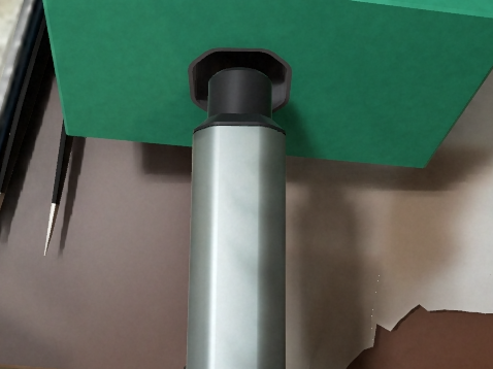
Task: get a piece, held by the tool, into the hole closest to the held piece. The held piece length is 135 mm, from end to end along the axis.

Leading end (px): [240, 79]
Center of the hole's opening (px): [239, 85]
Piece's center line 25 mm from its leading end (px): [238, 210]
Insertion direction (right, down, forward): [0.01, -0.89, 0.46]
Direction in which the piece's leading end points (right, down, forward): [0.01, -0.98, 0.18]
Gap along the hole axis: 3.3 mm
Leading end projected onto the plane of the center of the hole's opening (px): [240, 65]
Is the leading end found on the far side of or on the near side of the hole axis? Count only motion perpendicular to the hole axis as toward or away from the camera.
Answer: Near side
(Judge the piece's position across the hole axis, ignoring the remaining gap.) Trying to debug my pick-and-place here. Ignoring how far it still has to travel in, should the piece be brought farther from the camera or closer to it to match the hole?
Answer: Farther
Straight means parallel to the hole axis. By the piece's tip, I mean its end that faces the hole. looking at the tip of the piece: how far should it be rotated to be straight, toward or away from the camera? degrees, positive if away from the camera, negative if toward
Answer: +17°
